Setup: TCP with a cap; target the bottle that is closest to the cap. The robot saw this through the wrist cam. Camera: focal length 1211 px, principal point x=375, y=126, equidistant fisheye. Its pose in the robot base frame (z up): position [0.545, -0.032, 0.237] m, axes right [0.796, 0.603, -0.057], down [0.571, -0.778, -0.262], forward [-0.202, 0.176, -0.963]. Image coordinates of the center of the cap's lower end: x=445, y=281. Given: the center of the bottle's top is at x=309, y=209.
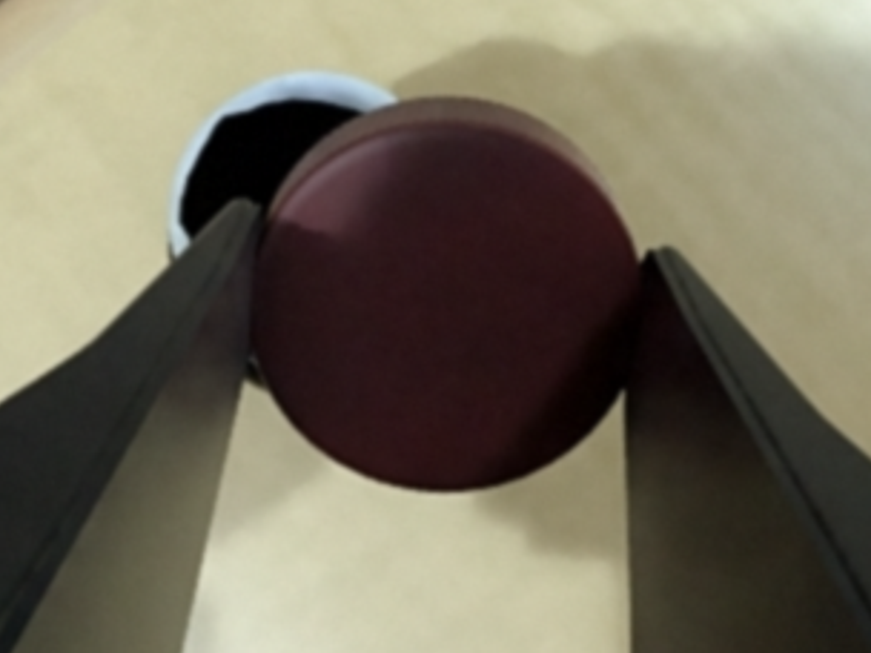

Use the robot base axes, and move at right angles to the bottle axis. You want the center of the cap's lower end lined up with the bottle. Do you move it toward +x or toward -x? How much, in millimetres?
-x, 20.4 mm

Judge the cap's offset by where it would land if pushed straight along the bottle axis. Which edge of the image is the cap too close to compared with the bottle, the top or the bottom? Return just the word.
bottom

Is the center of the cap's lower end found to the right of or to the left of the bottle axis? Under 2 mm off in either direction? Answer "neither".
Right

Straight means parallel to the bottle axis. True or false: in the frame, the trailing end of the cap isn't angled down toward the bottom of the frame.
False

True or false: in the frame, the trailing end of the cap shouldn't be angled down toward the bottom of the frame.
True

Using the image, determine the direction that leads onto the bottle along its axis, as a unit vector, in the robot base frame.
[0.00, 0.00, -1.00]

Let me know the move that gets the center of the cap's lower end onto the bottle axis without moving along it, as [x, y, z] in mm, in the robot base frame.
[-20.4, -0.8, 0.0]
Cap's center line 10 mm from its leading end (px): x=445, y=315
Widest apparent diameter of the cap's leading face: 376 px
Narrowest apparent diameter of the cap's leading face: 352 px
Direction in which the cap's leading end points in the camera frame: [0.05, -0.21, 0.98]
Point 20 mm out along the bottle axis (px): x=289, y=173
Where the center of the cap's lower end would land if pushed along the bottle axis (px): x=445, y=301
